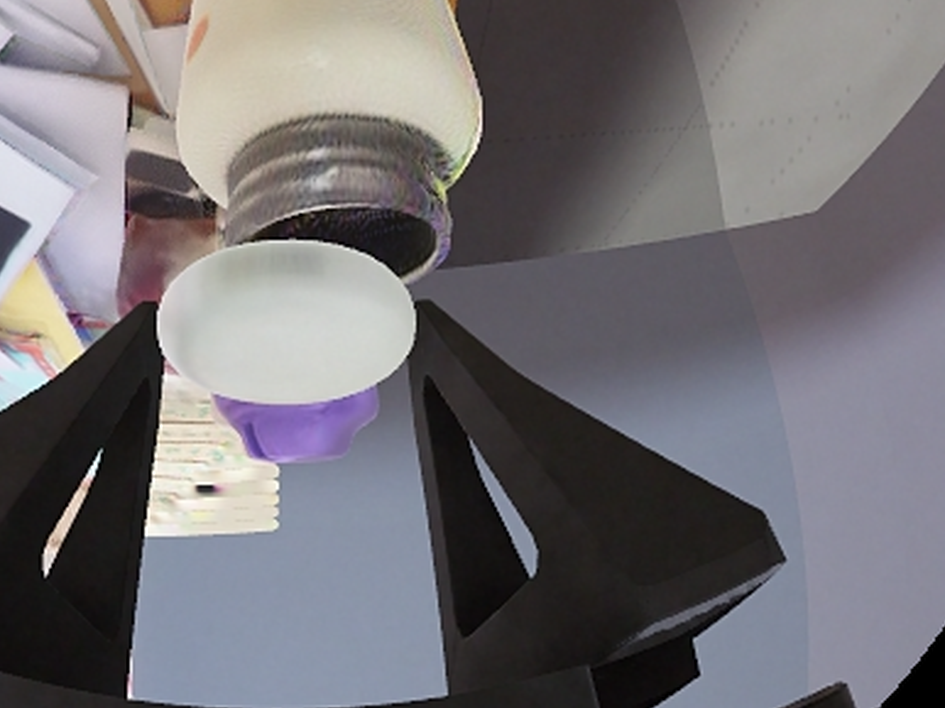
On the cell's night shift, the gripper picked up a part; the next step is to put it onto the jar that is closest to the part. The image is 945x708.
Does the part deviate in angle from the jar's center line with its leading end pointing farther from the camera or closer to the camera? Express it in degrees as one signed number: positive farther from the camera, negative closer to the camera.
9.5
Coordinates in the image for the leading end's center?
(286, 301)
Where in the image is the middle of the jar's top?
(340, 258)
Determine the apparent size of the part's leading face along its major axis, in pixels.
224 px
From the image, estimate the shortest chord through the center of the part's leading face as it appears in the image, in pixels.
117 px
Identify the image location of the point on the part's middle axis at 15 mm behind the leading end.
(286, 368)
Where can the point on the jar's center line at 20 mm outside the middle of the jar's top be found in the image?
(347, 348)
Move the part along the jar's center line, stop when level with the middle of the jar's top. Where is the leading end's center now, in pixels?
(285, 259)
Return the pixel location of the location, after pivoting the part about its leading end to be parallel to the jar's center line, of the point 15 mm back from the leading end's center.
(287, 372)
